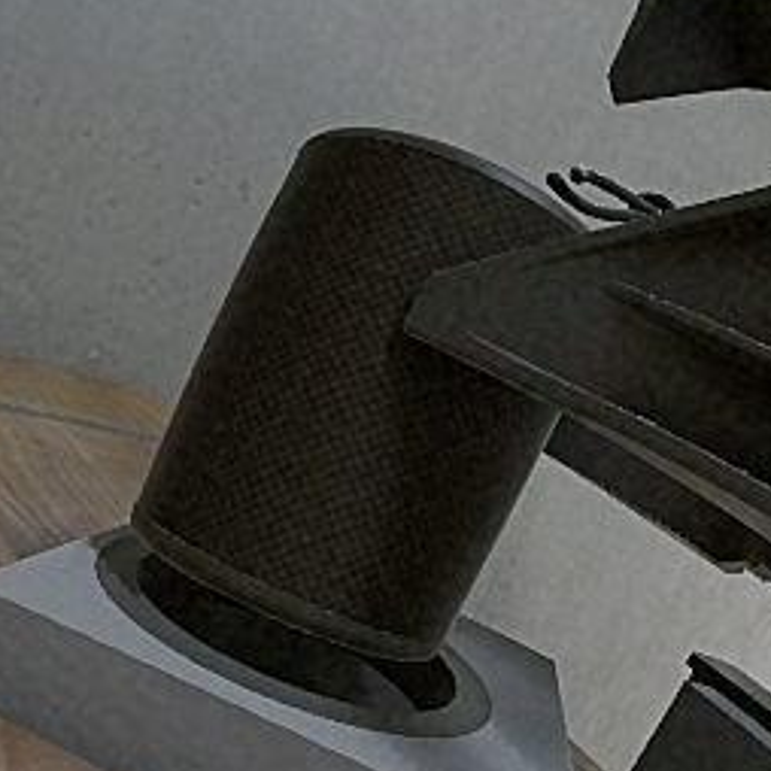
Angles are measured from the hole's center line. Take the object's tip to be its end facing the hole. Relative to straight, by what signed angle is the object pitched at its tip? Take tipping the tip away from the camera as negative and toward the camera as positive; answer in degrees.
+6°
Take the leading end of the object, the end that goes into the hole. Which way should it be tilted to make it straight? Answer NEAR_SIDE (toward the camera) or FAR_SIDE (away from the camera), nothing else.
FAR_SIDE
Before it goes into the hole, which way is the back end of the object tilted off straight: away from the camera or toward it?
The back end is tilted 6° away from the camera.
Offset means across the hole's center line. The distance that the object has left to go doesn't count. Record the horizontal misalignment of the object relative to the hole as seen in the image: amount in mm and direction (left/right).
7 mm left
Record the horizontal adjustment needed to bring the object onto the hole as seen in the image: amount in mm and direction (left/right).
7 mm right
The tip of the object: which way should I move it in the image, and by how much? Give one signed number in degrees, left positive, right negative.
-2°
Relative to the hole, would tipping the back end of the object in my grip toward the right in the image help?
No
